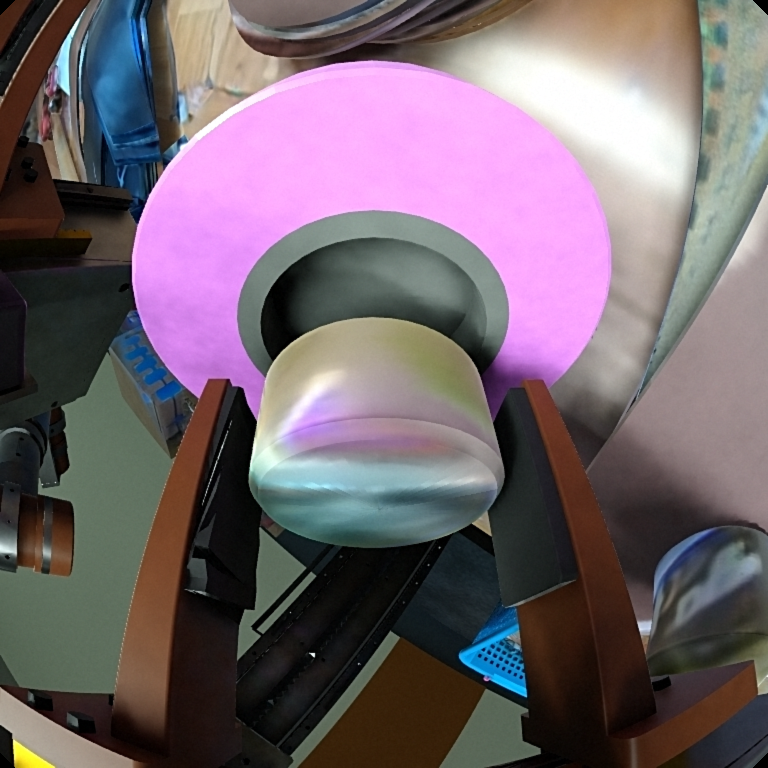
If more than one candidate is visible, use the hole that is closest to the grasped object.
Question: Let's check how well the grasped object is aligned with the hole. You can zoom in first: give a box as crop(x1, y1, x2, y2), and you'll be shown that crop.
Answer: crop(90, 140, 520, 570)
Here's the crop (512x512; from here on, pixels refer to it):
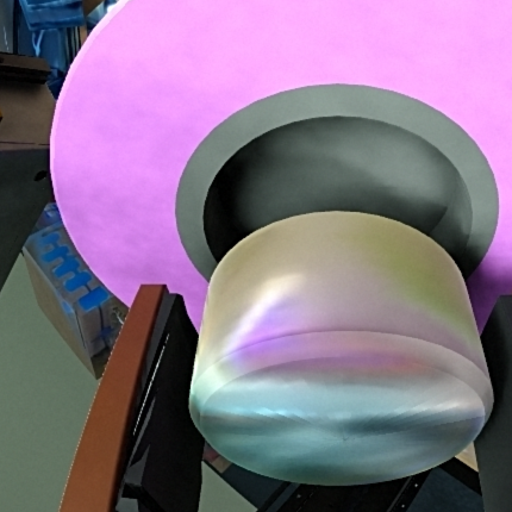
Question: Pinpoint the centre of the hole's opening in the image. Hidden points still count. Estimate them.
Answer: [339, 238]
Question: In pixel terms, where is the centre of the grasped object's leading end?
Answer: [338, 322]
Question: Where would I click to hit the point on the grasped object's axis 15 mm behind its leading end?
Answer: [340, 395]
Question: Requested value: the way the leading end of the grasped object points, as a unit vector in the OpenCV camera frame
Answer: [-0.04, -0.72, 0.69]
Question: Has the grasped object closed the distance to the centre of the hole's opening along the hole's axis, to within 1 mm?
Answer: No
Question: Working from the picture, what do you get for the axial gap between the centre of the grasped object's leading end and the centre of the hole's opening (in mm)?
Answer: 12
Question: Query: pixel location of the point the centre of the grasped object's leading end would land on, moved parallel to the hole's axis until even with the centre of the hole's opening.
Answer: [336, 269]
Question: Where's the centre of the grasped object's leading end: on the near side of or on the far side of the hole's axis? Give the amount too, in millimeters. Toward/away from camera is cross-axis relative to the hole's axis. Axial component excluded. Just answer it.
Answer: 9 mm to the far side
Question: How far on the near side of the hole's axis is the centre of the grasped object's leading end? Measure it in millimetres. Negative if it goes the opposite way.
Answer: -9
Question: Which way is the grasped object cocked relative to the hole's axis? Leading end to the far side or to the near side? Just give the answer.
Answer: Far side
